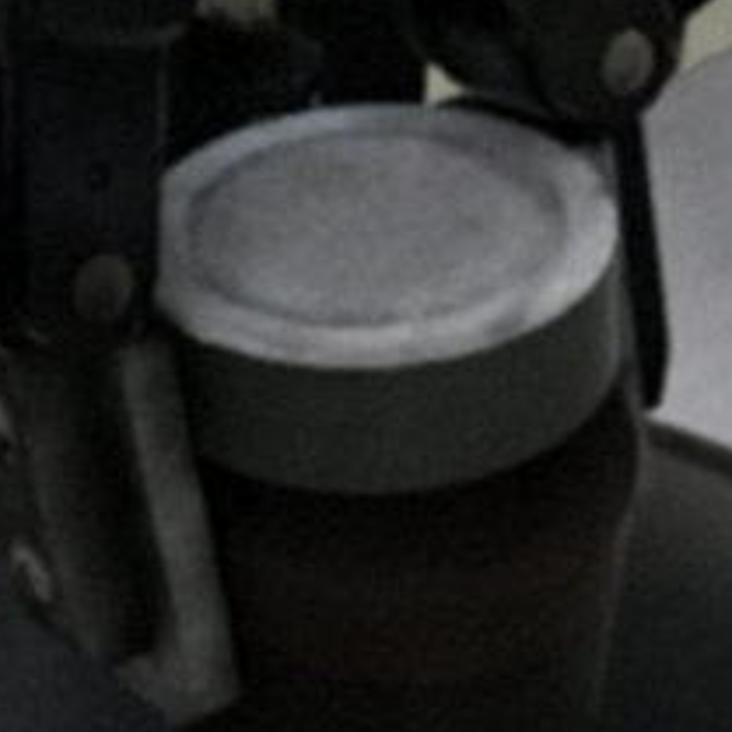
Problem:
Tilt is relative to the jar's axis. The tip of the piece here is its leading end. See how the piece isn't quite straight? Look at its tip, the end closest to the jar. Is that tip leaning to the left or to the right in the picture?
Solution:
Right

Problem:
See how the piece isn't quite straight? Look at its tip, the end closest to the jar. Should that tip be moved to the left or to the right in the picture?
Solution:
Left

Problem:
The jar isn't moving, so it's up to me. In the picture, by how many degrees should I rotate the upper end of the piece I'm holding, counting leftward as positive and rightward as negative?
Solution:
-6.6°

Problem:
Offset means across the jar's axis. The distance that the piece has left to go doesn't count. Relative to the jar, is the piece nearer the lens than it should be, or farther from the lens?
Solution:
Farther

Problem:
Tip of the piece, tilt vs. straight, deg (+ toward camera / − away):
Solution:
8.0°

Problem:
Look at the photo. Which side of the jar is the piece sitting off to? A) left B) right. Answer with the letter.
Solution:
A

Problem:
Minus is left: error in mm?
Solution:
-3 mm

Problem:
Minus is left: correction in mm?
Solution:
3 mm
